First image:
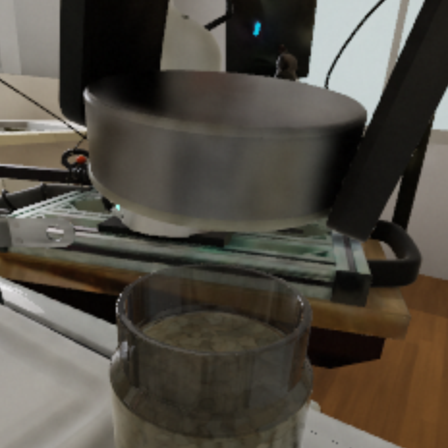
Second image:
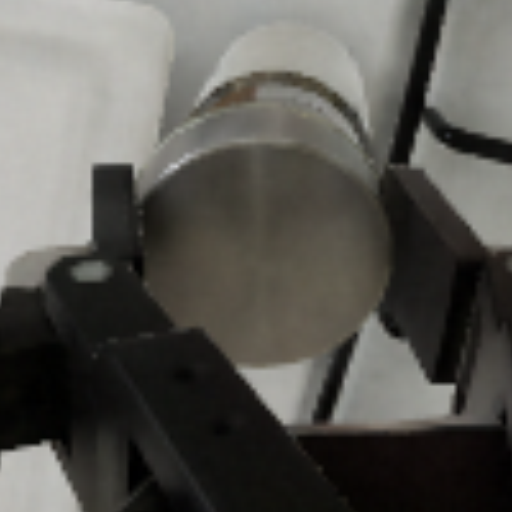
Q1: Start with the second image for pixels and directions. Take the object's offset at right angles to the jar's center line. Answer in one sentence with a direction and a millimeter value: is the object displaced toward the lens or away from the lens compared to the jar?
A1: It is displaced 2.0 mm toward the lens.
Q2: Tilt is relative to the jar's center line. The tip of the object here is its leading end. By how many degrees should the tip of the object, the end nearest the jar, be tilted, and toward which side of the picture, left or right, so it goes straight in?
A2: 7.1° to the right
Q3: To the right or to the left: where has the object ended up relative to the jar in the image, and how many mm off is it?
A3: To the left, 1.2 mm
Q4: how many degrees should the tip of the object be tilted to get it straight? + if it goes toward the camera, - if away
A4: -8.0°
